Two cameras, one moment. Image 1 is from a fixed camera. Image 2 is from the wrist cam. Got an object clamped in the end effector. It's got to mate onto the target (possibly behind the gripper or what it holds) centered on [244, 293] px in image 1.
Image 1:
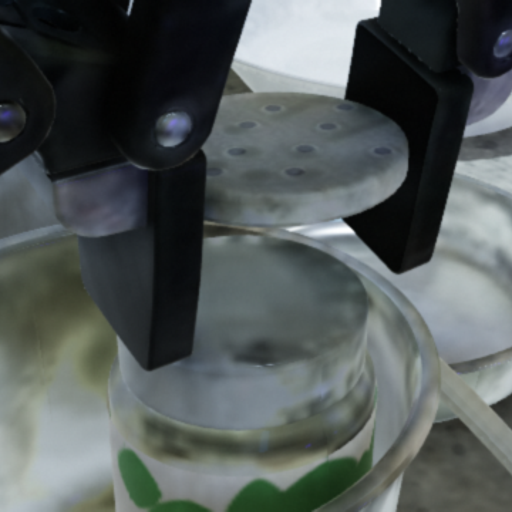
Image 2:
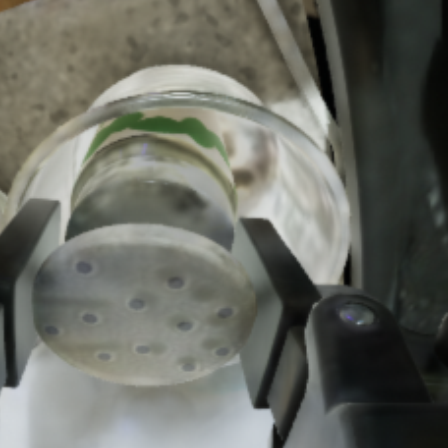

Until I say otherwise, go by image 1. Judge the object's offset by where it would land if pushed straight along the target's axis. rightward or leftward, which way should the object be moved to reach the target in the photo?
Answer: leftward
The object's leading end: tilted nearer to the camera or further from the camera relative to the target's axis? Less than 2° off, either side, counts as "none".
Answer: none
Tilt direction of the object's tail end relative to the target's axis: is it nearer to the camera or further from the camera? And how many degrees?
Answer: further, 1°
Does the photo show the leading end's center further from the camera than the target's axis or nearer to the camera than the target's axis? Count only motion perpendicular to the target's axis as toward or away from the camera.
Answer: nearer
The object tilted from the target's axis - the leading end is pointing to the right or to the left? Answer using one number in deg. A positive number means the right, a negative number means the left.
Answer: 3
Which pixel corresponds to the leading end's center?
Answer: x=275, y=168
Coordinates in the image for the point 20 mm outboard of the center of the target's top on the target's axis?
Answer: x=244, y=184
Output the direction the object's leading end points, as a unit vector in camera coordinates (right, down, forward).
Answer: [-0.05, 0.87, 0.49]
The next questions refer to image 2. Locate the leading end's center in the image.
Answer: x=143, y=307
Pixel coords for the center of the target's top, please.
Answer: x=149, y=254
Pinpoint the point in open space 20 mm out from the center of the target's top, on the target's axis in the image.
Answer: x=143, y=314
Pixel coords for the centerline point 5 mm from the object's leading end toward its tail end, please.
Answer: x=141, y=328
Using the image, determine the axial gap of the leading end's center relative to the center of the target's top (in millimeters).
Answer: 26.0 mm
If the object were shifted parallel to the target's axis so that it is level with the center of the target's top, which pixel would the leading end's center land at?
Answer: x=151, y=226
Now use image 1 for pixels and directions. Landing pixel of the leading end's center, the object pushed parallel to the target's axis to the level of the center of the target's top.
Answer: x=273, y=315
